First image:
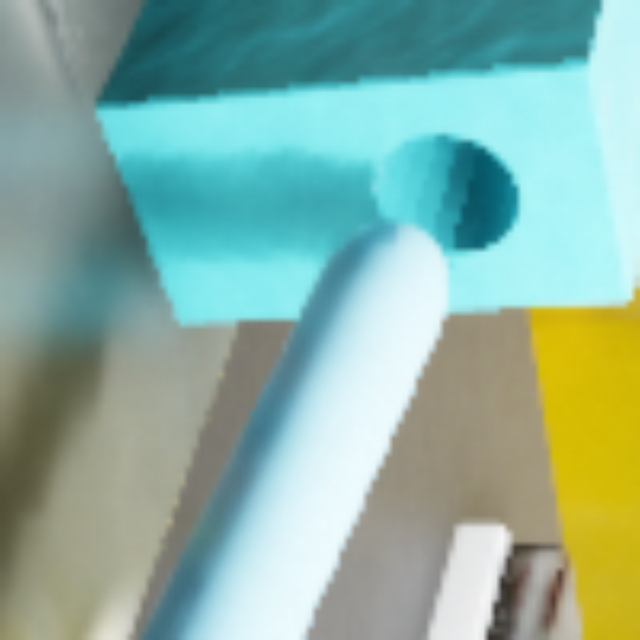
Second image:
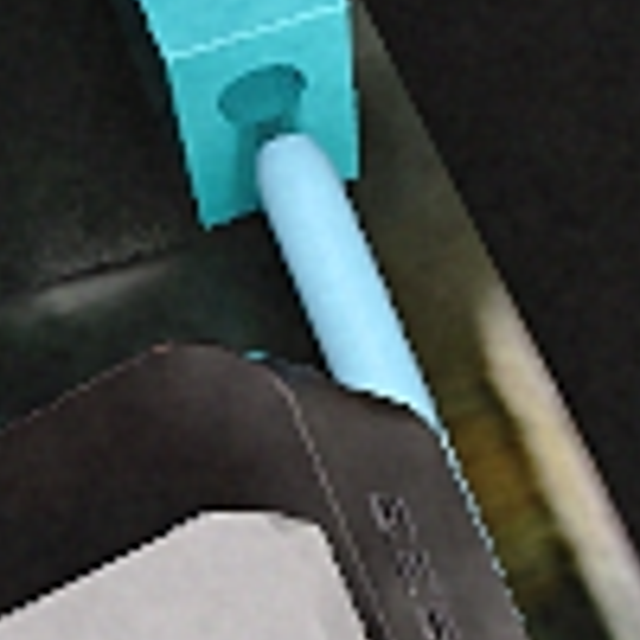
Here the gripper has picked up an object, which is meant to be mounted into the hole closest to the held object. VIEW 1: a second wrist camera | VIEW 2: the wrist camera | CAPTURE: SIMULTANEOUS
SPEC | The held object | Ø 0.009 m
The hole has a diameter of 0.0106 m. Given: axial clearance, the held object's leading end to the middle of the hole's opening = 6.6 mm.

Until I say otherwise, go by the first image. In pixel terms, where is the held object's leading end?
[398, 258]

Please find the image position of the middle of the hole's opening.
[446, 195]

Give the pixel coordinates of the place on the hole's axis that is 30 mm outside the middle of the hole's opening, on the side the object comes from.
[361, 497]

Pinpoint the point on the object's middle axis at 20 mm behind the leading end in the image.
[303, 461]

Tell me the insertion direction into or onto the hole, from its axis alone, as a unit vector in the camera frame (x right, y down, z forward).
[0.23, -0.74, 0.63]

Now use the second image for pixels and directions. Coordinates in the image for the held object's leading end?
[283, 150]

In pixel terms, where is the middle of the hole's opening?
[262, 94]

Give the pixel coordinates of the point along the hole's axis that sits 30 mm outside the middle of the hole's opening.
[354, 308]

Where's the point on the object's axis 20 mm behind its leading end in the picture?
[346, 302]

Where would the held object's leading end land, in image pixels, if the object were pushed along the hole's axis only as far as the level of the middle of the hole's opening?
[264, 105]

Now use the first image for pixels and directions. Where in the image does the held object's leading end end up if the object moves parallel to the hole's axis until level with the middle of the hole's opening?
[416, 198]

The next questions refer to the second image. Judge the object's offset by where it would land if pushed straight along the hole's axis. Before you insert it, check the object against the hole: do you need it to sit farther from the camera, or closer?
Closer

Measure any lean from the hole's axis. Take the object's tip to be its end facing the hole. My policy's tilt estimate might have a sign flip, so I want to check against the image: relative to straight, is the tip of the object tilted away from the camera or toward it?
The tip is tilted toward the camera.

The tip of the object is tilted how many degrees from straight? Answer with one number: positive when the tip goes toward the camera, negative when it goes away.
+7°
